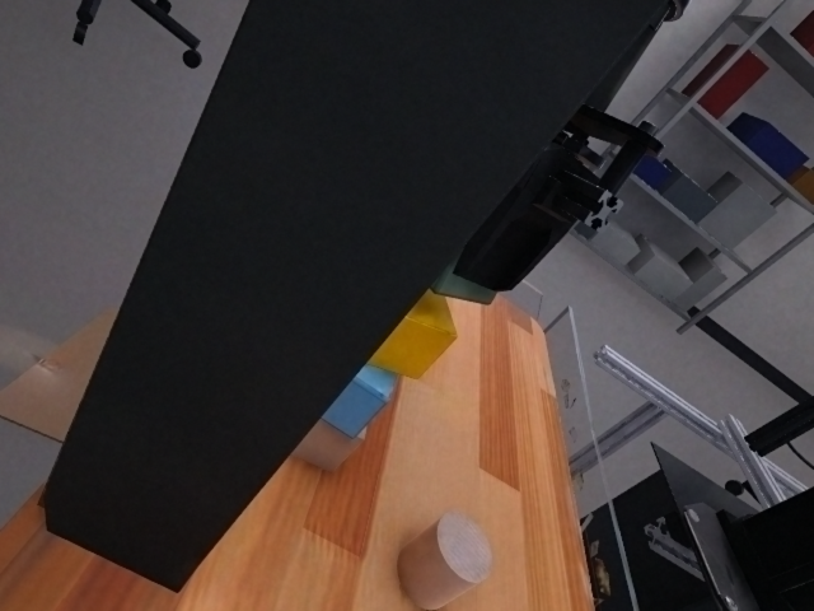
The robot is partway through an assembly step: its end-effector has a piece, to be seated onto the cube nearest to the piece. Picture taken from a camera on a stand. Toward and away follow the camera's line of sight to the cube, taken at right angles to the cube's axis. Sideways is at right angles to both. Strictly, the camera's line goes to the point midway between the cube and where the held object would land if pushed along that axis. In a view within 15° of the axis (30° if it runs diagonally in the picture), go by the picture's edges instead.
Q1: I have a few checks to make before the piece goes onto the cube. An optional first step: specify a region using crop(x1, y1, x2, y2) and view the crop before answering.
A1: crop(360, 200, 540, 380)
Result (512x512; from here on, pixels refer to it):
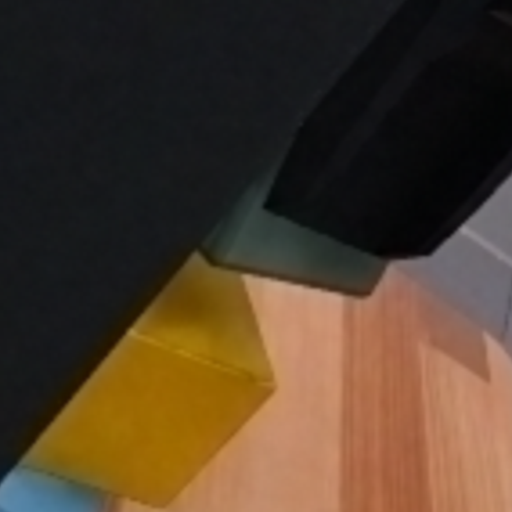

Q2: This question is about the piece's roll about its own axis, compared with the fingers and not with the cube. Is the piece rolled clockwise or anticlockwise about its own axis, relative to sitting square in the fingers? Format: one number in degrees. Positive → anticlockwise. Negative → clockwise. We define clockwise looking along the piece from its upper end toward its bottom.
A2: 8

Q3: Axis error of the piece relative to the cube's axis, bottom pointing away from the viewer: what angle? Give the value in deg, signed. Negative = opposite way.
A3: -9

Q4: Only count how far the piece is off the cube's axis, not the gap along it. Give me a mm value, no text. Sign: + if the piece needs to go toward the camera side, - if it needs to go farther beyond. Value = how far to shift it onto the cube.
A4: 1.8

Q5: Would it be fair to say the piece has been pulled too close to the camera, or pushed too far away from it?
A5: pushed

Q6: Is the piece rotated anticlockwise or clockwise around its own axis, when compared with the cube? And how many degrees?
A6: anticlockwise, 12°

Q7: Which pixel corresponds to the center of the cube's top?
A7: (185, 290)

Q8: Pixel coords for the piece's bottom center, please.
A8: (238, 235)

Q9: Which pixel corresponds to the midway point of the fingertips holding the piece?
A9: (273, 178)

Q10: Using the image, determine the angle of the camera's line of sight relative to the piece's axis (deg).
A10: 74°

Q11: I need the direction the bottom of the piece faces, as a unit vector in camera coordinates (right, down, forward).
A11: [-0.42, 0.84, 0.34]

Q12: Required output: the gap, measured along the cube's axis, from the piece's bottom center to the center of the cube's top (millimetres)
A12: 11.1 mm

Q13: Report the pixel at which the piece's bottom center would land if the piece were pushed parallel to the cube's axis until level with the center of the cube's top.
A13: (192, 288)

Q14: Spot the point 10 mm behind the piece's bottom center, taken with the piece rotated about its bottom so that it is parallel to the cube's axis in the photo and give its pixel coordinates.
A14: (281, 185)
